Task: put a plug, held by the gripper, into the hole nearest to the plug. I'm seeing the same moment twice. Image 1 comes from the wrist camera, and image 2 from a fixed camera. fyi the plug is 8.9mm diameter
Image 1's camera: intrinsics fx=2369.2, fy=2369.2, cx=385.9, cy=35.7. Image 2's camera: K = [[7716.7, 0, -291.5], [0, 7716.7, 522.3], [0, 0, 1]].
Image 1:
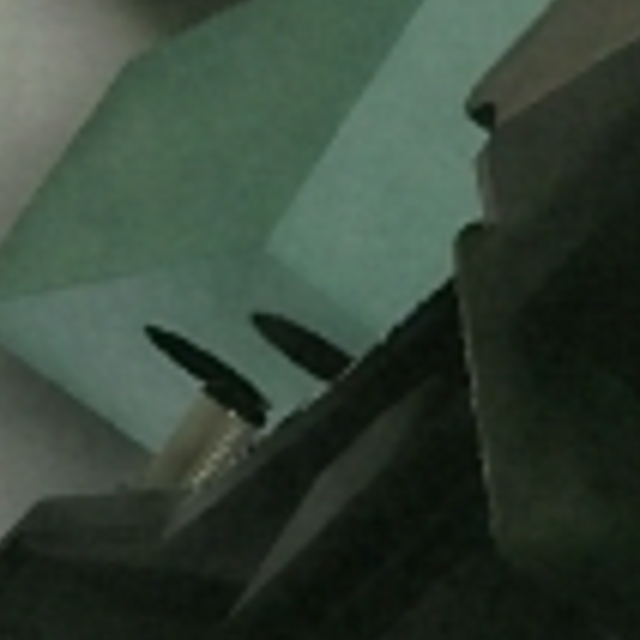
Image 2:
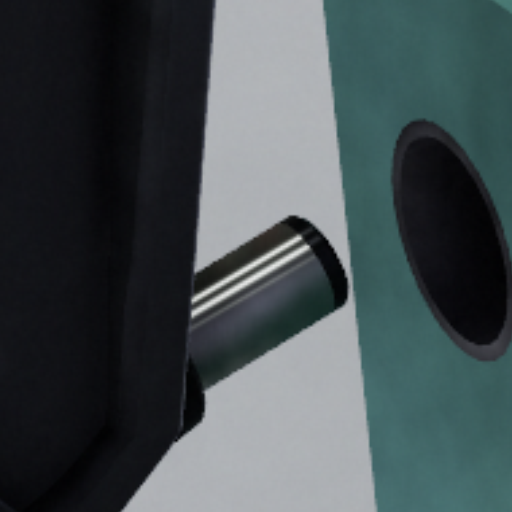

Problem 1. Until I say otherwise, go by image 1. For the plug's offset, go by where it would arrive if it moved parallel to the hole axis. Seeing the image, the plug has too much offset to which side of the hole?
The left
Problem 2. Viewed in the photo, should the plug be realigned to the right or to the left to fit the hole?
Right
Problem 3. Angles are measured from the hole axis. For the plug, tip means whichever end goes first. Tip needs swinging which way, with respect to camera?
Away from the camera.
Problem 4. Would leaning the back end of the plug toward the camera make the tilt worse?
No
